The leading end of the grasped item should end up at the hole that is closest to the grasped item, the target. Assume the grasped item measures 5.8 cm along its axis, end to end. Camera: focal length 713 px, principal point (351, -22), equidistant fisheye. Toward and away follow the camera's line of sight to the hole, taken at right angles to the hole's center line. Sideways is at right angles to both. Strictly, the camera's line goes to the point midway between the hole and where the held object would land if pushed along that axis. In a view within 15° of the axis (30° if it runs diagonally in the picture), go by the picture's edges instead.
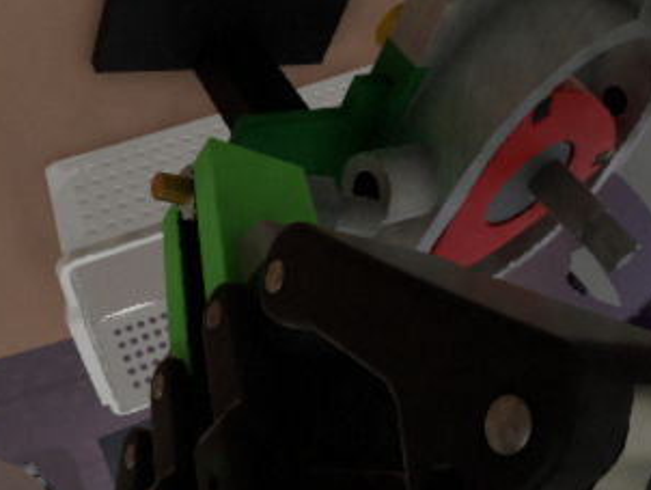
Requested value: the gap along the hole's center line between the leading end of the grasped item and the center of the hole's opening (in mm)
4.3 mm
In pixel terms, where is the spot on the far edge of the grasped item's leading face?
(357, 219)
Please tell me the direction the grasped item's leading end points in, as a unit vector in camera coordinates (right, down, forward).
[0.77, 0.30, 0.57]
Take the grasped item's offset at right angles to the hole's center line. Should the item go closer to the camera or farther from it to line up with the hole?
Farther
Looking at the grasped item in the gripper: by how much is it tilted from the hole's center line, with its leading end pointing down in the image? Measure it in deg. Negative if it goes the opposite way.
15
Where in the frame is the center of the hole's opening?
(365, 190)
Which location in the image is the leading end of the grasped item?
(370, 218)
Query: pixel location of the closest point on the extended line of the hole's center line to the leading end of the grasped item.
(352, 192)
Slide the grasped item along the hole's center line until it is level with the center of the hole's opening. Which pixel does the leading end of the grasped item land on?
(383, 215)
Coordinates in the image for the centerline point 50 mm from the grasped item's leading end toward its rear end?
(190, 191)
